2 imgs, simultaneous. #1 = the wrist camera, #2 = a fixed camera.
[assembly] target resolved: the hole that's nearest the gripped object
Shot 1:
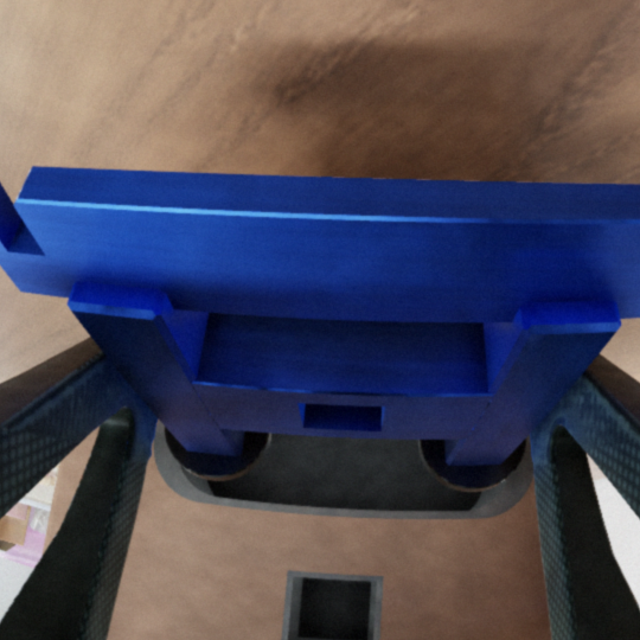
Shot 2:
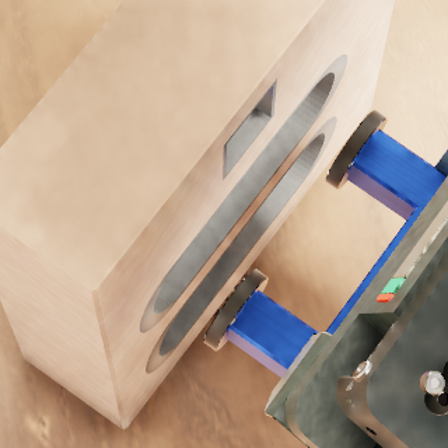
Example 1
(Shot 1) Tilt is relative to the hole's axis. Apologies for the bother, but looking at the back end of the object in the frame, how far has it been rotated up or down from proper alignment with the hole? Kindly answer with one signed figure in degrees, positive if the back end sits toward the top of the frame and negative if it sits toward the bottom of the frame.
+4°
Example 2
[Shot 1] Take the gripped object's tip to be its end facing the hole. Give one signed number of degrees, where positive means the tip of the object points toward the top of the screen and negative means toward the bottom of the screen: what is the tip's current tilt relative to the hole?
-4
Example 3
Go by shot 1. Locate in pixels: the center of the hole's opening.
[343, 455]
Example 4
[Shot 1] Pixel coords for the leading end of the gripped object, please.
[344, 440]
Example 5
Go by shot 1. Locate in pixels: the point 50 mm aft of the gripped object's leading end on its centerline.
[343, 338]
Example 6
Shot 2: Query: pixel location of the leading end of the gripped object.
[290, 223]
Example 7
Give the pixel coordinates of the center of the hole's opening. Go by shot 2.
[246, 192]
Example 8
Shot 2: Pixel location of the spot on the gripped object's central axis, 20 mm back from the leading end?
[356, 270]
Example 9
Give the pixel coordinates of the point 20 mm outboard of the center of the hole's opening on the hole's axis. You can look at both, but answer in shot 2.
[312, 236]
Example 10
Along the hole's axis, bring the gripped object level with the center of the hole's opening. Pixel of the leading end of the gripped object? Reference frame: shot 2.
[245, 193]
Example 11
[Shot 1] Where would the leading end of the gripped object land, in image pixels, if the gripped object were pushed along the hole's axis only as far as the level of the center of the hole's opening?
[344, 452]
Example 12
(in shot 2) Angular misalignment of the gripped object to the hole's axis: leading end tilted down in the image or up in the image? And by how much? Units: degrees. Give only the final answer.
up, 1 degree
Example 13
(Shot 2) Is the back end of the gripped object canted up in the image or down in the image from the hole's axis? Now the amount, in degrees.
down, 1 degree
